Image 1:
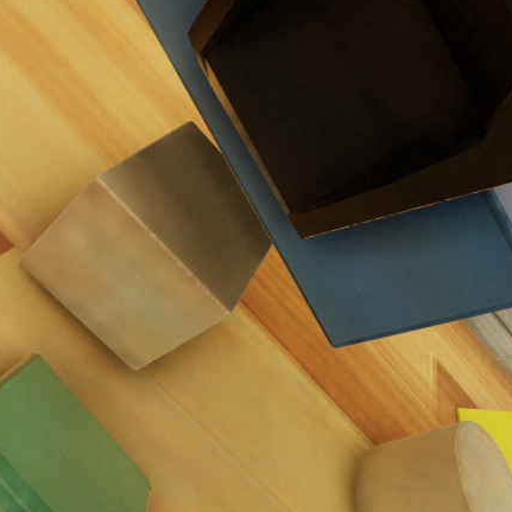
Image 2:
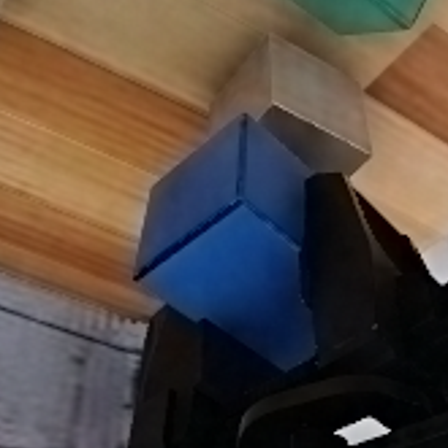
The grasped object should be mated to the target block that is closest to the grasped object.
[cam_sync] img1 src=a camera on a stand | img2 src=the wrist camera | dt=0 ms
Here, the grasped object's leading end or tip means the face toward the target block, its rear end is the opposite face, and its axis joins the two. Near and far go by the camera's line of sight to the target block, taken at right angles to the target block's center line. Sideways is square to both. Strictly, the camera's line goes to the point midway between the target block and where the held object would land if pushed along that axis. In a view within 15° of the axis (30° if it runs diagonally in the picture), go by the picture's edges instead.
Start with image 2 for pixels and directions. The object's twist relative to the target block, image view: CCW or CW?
CW

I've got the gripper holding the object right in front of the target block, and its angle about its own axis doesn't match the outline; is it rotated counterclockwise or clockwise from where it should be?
It's rotated 13° clockwise from where it should be.

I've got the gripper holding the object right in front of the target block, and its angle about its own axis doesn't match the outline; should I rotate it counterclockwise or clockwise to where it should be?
Rotate it 13° counterclockwise.

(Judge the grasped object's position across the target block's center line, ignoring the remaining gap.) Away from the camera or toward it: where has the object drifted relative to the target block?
Away from it

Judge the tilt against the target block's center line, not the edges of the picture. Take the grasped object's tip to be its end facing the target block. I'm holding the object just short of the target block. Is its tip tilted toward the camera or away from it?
Away from the camera.

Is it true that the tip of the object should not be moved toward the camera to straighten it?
No

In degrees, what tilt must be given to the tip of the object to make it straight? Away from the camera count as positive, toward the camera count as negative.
-8°
